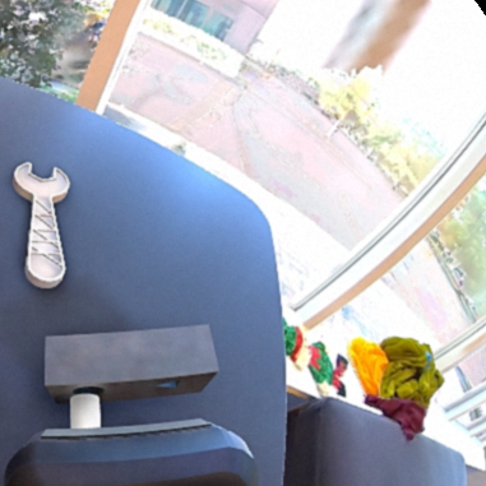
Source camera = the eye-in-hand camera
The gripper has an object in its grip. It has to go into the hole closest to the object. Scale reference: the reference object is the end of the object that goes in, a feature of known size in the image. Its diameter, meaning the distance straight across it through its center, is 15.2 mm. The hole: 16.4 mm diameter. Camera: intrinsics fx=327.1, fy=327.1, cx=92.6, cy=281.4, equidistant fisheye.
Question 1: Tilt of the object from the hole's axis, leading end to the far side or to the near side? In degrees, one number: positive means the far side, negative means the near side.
0
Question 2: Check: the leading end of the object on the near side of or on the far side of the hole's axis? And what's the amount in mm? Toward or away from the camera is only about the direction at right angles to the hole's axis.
Unclear from this view: probably between 3.0 mm to the far side and 14.0 mm to the far side. A closer look or another angle would help.
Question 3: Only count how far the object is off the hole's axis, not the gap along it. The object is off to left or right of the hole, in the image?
Left
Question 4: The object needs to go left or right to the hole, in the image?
Right
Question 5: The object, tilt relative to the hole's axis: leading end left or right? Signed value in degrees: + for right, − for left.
0
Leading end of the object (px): (84, 397)
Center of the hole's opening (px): (88, 391)
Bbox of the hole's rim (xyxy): [72, 386, 104, 395]
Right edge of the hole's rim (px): (104, 390)
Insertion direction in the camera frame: [-0.05, -0.81, 0.58]
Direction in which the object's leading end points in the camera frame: [-0.04, -0.82, 0.58]
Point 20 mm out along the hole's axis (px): (90, 429)
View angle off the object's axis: 75 degrees
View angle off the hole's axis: 74 degrees
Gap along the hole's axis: 1.7 mm
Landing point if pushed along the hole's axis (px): (84, 394)
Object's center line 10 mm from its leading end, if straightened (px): (85, 415)
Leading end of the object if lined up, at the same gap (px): (88, 394)
